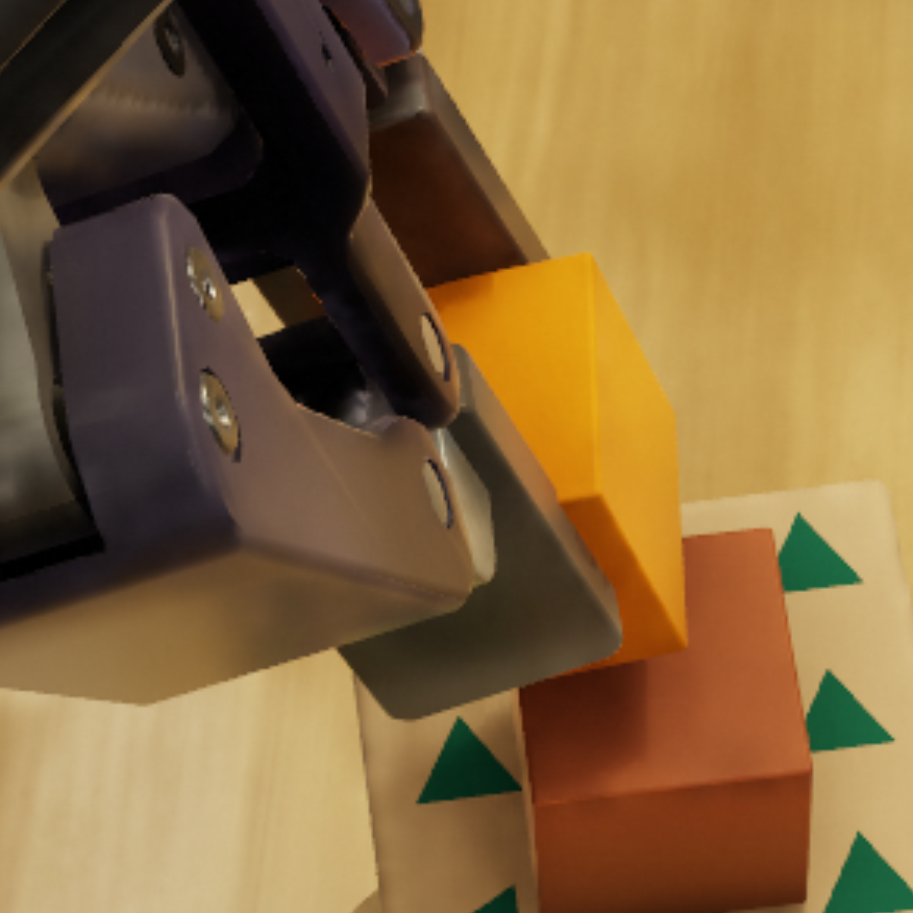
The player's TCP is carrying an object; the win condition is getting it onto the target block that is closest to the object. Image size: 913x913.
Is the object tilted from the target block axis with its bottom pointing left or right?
right
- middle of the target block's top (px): (655, 661)
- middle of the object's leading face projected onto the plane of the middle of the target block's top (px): (546, 587)
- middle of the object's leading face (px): (545, 558)

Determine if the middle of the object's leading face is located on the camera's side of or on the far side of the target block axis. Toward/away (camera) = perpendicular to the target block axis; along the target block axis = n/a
far side

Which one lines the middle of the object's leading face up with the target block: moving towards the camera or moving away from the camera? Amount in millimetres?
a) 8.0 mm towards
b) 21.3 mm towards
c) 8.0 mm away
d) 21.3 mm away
a
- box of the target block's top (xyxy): [498, 522, 816, 806]
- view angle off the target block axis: 30 deg
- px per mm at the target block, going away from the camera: 9.8
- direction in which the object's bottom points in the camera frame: [0.27, 0.54, 0.80]

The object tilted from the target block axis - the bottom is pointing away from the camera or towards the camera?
towards

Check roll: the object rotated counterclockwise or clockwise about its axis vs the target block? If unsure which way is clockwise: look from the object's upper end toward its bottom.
clockwise

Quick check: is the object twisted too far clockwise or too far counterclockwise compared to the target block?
clockwise
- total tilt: 17 deg
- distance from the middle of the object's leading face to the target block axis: 12.3 mm
